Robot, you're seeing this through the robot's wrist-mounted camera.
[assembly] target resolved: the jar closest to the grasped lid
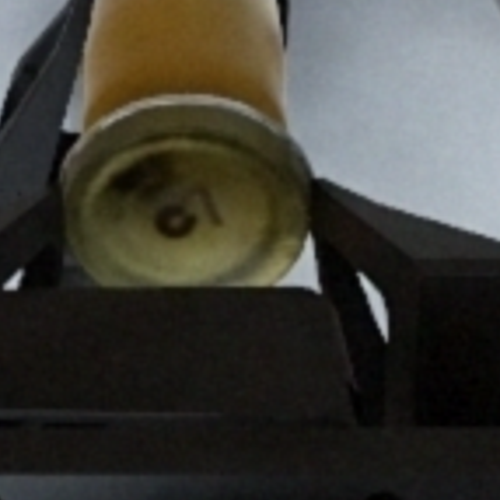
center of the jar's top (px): (184, 158)
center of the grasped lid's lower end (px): (186, 196)
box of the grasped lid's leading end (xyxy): [59, 90, 314, 290]
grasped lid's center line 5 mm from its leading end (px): (186, 212)
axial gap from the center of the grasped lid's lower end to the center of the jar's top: 15 mm
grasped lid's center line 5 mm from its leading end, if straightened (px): (186, 213)
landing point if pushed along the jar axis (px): (186, 151)
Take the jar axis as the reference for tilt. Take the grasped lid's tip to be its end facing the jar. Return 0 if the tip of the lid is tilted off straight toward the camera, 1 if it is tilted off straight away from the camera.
1
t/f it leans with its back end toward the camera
true
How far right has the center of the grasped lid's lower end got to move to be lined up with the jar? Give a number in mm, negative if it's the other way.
-1
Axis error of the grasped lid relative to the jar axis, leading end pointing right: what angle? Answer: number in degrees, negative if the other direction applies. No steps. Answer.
-1
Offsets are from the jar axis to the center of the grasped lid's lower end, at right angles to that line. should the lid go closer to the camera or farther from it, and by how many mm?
farther from the camera, 2 mm
